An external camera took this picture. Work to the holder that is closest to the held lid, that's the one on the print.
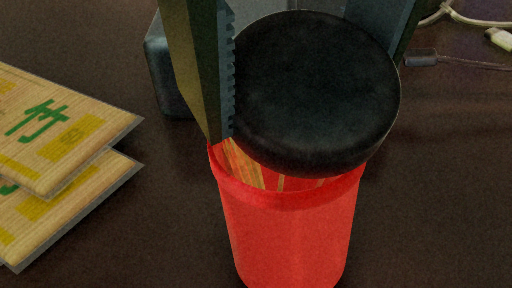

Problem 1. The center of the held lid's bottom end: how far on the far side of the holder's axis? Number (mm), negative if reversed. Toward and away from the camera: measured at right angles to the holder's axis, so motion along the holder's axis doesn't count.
+4

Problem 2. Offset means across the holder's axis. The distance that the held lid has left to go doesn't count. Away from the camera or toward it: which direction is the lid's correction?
Toward the camera.

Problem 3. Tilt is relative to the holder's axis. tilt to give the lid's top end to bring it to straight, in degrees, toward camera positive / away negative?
-18°

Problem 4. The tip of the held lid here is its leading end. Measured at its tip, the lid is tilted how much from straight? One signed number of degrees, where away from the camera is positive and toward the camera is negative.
+18°

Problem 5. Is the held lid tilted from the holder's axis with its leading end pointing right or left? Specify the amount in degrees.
9° left

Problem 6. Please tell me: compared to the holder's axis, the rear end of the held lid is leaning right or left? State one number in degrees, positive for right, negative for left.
+9

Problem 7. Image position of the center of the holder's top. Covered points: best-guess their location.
(286, 133)

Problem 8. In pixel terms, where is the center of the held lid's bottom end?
(304, 100)

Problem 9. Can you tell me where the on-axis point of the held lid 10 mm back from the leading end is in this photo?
(311, 80)

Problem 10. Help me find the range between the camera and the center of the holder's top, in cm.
14.6 cm

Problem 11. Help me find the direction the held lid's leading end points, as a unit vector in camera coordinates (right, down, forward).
[-0.09, 0.47, 0.88]

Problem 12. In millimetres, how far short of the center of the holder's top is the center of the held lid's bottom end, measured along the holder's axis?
10 mm

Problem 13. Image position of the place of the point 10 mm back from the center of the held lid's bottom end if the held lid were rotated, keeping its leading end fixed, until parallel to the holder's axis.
(305, 73)

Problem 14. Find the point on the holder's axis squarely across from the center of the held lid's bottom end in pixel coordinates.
(286, 109)

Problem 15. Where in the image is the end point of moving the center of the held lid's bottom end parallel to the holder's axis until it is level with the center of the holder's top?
(304, 124)
